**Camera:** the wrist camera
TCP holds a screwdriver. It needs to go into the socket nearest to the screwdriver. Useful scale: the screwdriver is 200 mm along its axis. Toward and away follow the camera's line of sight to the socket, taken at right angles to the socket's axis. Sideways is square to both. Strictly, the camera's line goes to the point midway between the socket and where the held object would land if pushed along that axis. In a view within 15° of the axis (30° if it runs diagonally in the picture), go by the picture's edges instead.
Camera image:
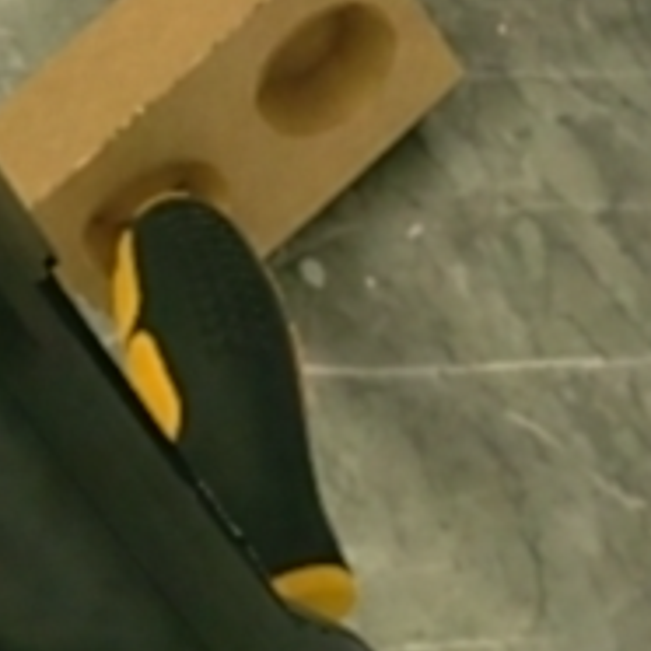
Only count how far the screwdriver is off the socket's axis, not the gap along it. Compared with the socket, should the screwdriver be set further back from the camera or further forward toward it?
Further back
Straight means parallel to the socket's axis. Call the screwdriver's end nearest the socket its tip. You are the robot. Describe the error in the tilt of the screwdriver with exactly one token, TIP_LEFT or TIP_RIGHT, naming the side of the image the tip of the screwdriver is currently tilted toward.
TIP_RIGHT
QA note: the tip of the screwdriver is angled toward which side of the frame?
Right
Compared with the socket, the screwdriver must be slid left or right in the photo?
Left
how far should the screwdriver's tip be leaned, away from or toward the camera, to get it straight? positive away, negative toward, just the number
-6°
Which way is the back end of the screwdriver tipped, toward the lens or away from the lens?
Toward the lens
